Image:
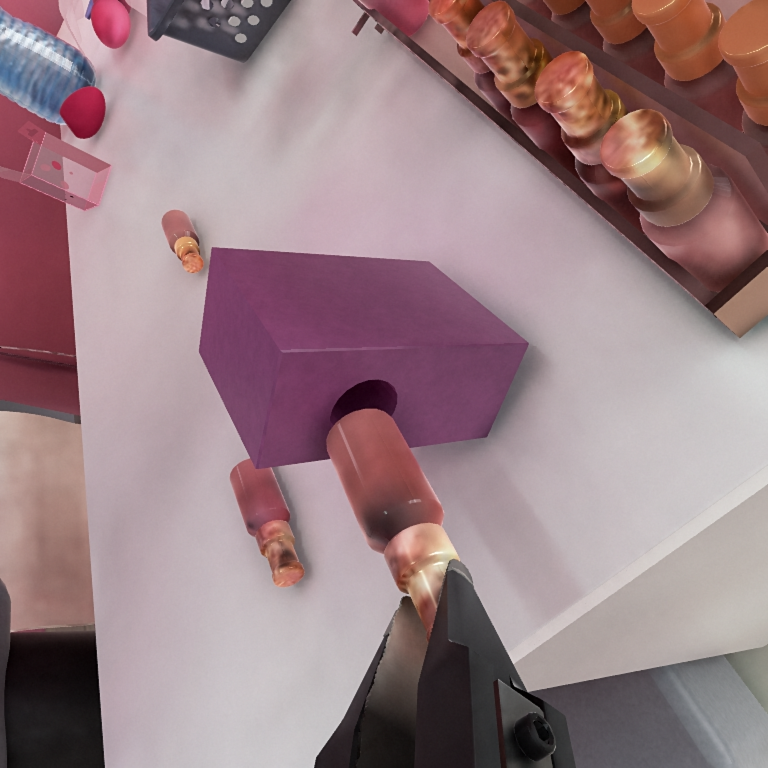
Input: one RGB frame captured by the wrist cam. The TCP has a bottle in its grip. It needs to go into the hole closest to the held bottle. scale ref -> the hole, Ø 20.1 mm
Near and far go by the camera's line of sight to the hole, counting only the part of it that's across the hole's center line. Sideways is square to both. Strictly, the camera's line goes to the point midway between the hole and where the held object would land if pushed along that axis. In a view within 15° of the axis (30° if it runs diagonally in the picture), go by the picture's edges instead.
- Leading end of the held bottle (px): (358, 431)
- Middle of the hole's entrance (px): (364, 410)
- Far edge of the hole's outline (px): (378, 430)
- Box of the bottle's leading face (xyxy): [324, 405, 391, 456]
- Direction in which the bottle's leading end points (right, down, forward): [-0.36, -0.63, 0.68]
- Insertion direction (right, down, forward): [-0.47, -0.57, 0.68]
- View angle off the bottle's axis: 50 deg
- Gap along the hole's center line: 0.0051 m
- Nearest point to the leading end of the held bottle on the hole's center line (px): (373, 421)
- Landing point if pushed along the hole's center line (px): (350, 420)
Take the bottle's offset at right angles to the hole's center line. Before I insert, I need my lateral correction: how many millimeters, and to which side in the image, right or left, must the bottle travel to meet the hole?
4.6 mm, right
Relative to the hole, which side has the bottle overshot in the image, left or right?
Left
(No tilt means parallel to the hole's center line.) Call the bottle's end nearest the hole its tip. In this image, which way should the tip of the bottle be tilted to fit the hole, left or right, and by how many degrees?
Left, 7 degrees
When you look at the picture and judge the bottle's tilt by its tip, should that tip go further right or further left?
The tip should go further left.
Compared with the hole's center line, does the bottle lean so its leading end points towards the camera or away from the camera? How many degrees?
0 deg
